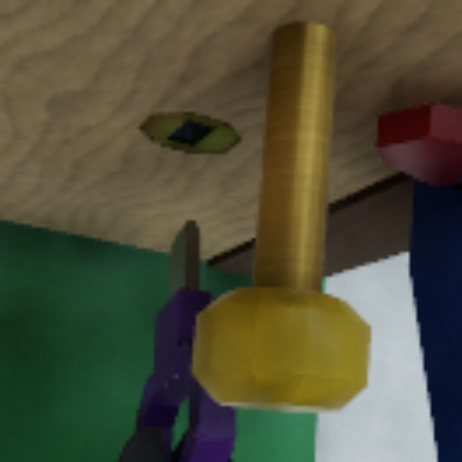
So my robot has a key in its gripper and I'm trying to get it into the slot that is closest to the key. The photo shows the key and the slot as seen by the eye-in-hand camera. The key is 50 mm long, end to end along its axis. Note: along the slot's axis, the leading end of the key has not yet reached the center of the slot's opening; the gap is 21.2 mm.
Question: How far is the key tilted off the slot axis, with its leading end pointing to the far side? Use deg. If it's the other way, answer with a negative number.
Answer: 13

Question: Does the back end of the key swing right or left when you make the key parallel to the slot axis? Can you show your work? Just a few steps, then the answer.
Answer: Leading end at (185, 228)
30 mm back along its center line: (181, 383)
If it were straight, that would be at (168, 390)
The difference has a component of 11.6 px right
At about 5.78 px/mm, that's 11.6 / 5.78 = 2.0 mm
Its back end leans asin(2.0 / 30) = 4° that way, so its leading end points left
Final answer: Left

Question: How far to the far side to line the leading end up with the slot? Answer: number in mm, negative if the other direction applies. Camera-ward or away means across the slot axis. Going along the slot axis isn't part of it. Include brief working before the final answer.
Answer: Leading end at (185, 228), slot at (190, 133)
Gap along the axis ≈ 21.2 mm
Pushed straight in, it lands at (196, 119)
Its miss has a component of 14.4 px to the near side
Scale that way ≈ 2.03 px/mm
Offset = 14.4 / 2.03 = 7.1 mm
Final answer: 7.1
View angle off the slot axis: 68°
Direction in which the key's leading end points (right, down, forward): [-0.03, -0.93, 0.36]
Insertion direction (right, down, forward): [0.08, -0.99, 0.15]
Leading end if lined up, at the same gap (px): (179, 237)
